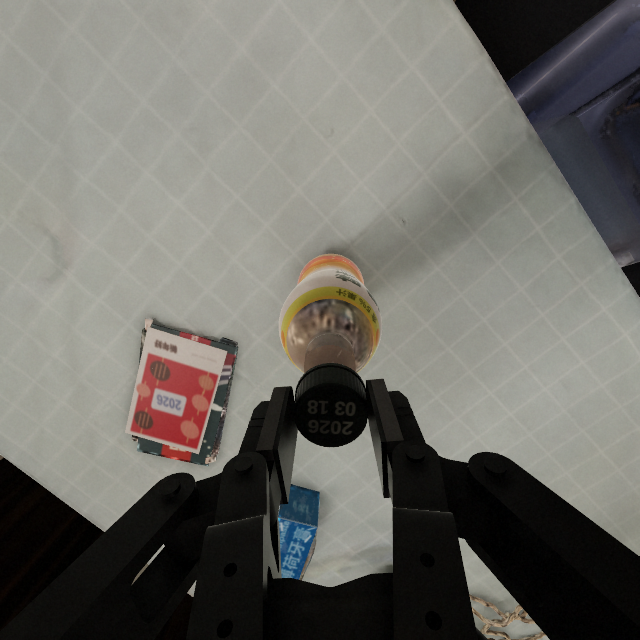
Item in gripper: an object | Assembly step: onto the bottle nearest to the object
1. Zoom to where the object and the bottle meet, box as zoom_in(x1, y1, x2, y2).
zoom_in(260, 290, 400, 430)
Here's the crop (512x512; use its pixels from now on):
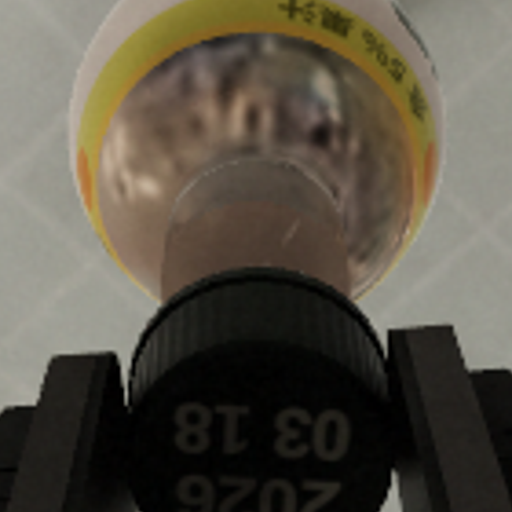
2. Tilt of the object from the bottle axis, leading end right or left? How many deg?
0°
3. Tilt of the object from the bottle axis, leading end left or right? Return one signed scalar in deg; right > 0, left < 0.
0
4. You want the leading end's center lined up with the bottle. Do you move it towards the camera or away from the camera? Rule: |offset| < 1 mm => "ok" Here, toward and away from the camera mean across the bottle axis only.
towards
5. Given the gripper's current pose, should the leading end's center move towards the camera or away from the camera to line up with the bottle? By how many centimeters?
0.3 cm towards
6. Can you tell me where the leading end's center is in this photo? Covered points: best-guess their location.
(259, 383)
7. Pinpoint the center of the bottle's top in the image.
(255, 289)
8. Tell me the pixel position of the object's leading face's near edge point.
(258, 264)
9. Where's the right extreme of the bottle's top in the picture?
(351, 289)
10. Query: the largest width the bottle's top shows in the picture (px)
190
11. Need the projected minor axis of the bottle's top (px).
172
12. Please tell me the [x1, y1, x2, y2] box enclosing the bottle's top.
[160, 200, 350, 373]
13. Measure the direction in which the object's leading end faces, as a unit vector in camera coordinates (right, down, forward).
[0.03, -0.31, 0.95]
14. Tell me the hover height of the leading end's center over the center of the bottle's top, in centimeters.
1.8
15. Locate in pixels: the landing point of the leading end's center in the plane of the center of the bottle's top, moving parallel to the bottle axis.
(258, 311)
